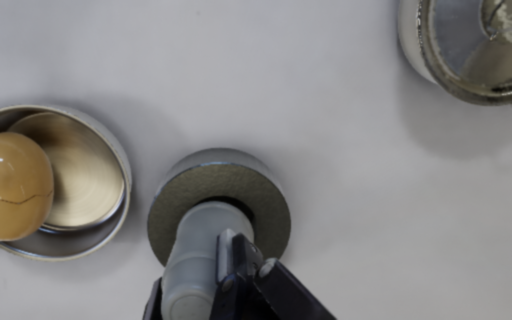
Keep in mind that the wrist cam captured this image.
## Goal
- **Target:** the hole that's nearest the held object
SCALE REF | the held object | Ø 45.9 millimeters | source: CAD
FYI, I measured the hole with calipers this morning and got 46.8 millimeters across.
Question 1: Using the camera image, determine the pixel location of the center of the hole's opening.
(220, 229)

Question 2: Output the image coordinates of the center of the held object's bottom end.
(215, 235)

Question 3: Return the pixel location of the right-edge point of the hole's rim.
(257, 230)

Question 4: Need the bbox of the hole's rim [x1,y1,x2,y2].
[182, 195, 257, 262]

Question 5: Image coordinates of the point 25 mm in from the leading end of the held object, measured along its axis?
(209, 257)

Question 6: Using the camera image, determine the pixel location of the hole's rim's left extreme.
(182, 229)

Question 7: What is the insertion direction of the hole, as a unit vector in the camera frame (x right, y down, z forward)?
[-0.08, -0.33, 0.94]

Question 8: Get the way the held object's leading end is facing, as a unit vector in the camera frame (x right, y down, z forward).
[0.03, -0.27, 0.96]

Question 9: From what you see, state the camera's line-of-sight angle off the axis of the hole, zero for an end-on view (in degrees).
30

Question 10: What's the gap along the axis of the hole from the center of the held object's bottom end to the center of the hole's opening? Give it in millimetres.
6.9 mm

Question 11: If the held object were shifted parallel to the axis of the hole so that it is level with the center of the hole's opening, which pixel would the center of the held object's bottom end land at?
(216, 230)

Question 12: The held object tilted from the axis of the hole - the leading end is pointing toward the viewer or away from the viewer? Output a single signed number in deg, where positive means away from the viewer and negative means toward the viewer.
3

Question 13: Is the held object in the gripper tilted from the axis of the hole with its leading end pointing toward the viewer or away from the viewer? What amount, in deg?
3 degrees away

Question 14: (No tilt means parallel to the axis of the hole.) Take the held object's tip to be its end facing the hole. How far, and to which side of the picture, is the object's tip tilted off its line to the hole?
6° to the right

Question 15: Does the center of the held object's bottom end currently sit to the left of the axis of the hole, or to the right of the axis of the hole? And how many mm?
2.5 mm left
